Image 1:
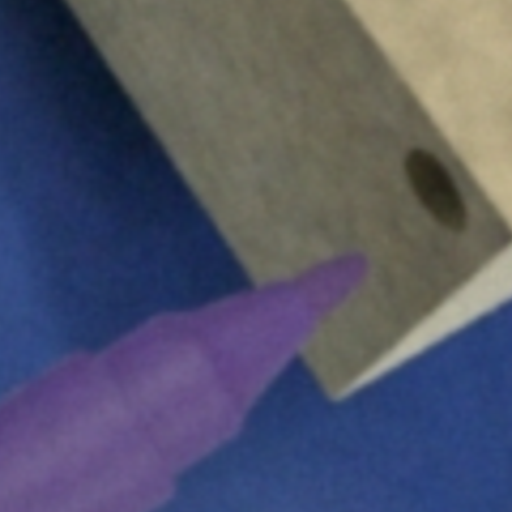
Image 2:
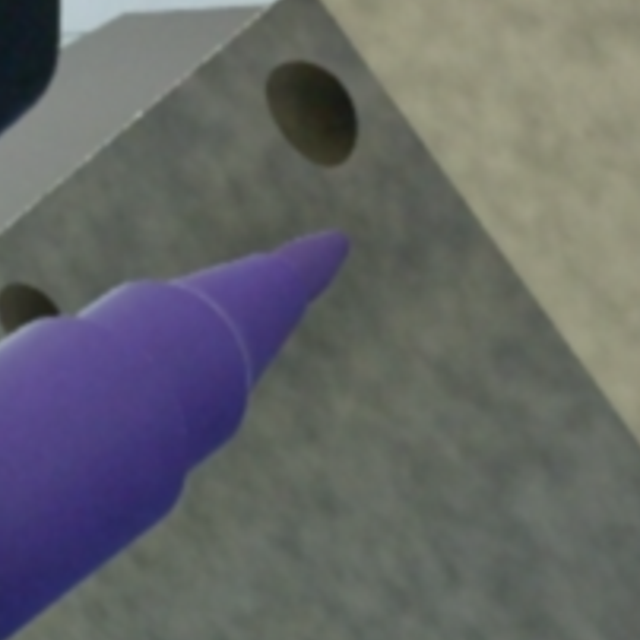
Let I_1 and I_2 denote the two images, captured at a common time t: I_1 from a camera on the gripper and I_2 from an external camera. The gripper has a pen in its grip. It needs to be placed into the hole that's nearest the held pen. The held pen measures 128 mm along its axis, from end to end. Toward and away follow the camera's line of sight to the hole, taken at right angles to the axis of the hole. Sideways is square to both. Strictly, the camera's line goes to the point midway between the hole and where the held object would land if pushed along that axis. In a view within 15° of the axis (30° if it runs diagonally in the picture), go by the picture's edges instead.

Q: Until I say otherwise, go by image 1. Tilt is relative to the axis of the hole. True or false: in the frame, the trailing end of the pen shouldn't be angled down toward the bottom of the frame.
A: True
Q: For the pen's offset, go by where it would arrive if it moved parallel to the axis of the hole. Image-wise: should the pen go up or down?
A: Up
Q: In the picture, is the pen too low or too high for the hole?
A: It's too low in the picture.
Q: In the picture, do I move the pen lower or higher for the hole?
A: Move it higher in the picture.
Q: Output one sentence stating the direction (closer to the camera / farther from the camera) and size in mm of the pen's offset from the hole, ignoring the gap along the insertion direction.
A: The pen is 8.7 mm farther from the camera.
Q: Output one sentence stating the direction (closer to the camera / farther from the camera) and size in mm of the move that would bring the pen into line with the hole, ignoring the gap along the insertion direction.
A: Move it 8.7 mm closer to the camera.
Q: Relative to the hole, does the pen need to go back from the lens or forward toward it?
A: Forward toward the lens, 8.7 mm.
